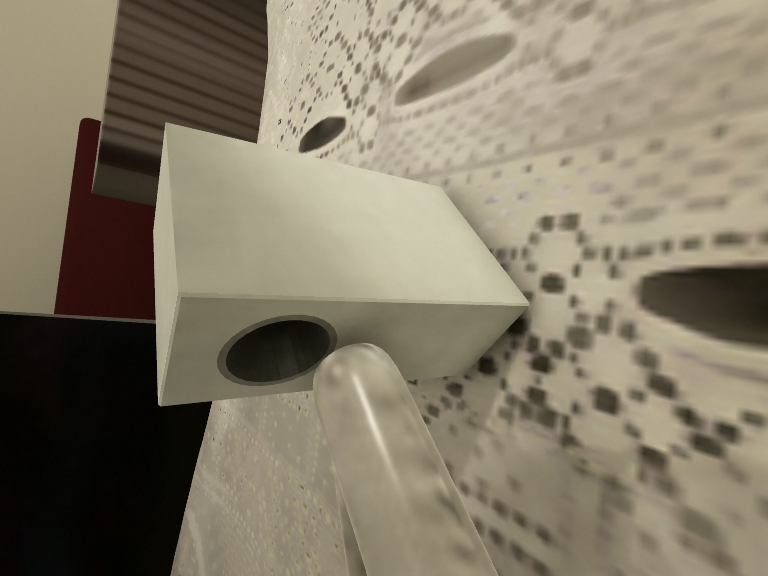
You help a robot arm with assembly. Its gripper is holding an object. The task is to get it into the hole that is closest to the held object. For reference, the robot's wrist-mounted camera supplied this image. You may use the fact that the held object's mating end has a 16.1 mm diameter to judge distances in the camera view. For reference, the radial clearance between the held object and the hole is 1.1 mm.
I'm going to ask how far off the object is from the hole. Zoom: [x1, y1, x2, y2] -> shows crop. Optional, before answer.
[190, 206, 560, 576]
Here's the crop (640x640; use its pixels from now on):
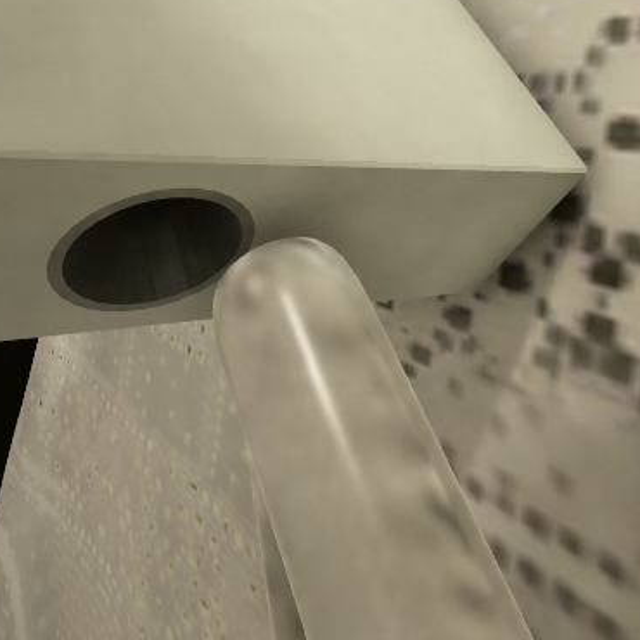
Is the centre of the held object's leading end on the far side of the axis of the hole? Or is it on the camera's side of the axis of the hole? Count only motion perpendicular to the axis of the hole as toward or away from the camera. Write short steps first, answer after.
Leading end at (271, 265), hole at (156, 254)
Gap along the axis ≈ 3.4 mm
Pushed straight in, it lands at (262, 240)
Its miss has a component of 19.4 px away from the camera
Scale that way ≈ 5.05 px/mm
Offset = 19.4 / 5.05 = 3.8 mm
So: Far side
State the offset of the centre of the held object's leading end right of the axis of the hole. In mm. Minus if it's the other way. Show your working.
Leading end at (271, 265), hole at (156, 254)
Gap along the axis ≈ 3.4 mm
Pushed straight in, it lands at (262, 240)
Its miss has a component of 105.1 px right
Scale that way ≈ 9.6 px/mm
Offset = 105.1 / 9.6 = 10.9 mm
So: 10.9
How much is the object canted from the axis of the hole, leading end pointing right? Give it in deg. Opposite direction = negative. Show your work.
Leading end at (271, 265)
30 mm back along its center line: (389, 565)
If it were straight, that would be at (381, 568)
The difference has a component of 8.3 px right
At about 12.25 px/mm, that's 8.3 / 12.25 = 0.7 mm
Its rear end leans asin(0.7 / 30) = 1° that way, so its leading end points left
So: -1
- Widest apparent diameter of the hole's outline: 185 px
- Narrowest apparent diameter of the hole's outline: 97 px
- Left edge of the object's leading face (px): (211, 287)
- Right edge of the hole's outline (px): (242, 226)
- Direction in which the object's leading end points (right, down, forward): [-0.38, -0.73, 0.57]
